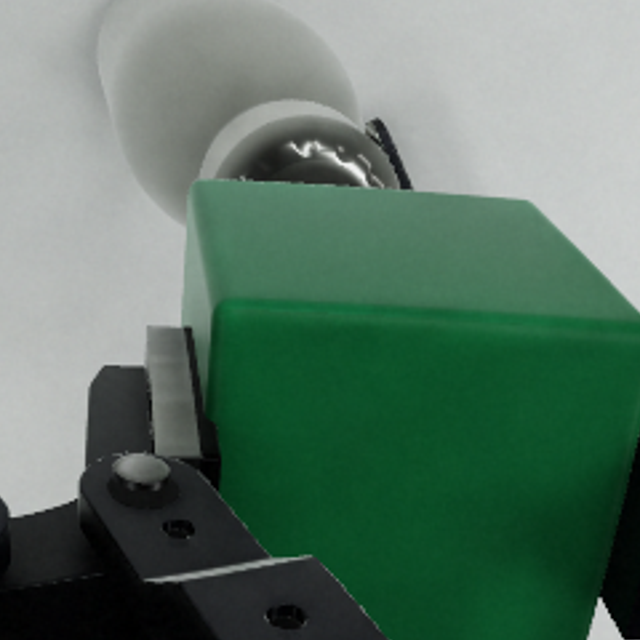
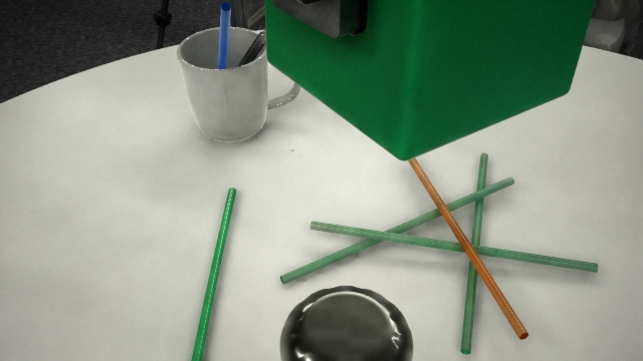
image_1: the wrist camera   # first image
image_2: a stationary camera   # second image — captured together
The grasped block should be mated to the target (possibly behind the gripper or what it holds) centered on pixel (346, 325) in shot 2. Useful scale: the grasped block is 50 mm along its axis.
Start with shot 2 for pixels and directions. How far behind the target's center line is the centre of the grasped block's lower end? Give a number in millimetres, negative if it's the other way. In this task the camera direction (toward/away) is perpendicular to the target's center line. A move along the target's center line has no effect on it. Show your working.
Shot 2: leading end at [412, 79], target at [346, 325]
Shot 1: leading end at [348, 350], target at [314, 223]
Let g be the gap along the axis, d the offset away from shot 2's camera, and s the offset to the right in shot 2
s ≈ 13.3 mm
In shot 2 it looks 55.4 mm out along the axis: 0.6 g + 0.8 d - 0.04 s = 55.4
In shot 1 it looks -6.8 mm across the axis (right is positive): -0.99 d - 0.17 s = -6.8
Solving: g = 87.1 mm, d = 4.6 mm
Answer: +4.6

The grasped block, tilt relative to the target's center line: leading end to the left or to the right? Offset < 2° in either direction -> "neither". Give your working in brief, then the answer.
Leading end at [412, 79]
10 mm back along its center line: [417, 38]
If it were straight, that would be at [416, 40]
The difference has a component of 1.1 px to the right
At about 4.61 px/mm, that's 1.1 / 4.61 = 0.2 mm
Its back end leans asin(0.2 / 10) = 1° that way, so its leading end points to the left
Answer: neither

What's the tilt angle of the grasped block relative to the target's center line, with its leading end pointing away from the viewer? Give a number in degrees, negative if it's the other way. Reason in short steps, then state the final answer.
If it were straight, the grasped block would be seen about 59° from end-on
It's seen about 62° from end-on
Its back end leans 62 - 59 = 3° away from the viewer, so its leading end points toward the viewer
Answer: -3
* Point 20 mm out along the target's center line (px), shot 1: [334, 251]
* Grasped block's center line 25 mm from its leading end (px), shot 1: [379, 426]
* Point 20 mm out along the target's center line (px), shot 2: [347, 283]
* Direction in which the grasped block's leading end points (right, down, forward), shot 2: [-0.02, 0.80, 0.60]
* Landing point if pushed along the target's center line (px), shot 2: [389, 317]
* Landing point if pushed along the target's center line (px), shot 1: [254, 197]

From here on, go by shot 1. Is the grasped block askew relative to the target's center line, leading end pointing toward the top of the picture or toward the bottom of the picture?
Up
